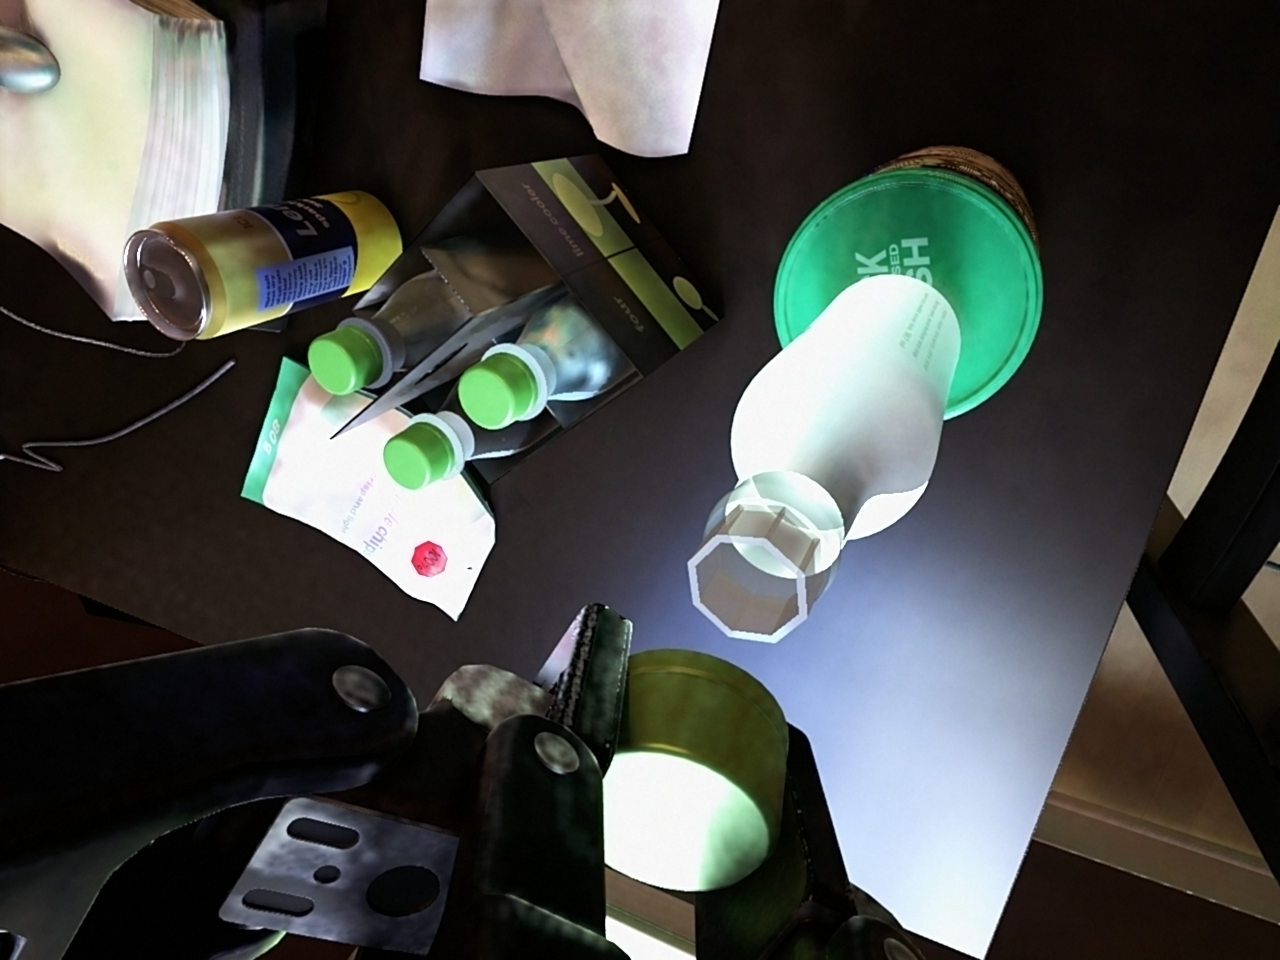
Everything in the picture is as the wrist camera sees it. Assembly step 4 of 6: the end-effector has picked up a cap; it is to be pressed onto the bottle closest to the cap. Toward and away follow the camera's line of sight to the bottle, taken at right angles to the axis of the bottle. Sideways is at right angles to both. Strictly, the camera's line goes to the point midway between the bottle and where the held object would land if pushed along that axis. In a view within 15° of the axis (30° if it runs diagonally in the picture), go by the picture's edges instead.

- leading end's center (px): [687, 723]
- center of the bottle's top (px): [746, 589]
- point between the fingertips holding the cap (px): [666, 714]
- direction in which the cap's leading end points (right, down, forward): [0.22, -0.50, 0.84]
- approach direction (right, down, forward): [0.41, -0.41, 0.81]
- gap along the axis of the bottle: 33 mm
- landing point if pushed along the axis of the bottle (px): [757, 594]
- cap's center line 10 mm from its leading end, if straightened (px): [658, 776]
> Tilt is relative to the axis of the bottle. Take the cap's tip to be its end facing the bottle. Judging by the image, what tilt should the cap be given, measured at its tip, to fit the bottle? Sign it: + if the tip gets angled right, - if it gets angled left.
12.0°
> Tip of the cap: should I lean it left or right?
Right.
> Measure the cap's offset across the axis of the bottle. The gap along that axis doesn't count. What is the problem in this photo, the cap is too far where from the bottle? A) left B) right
B
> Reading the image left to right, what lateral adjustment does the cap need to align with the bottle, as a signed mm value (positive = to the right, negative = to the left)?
-2 mm
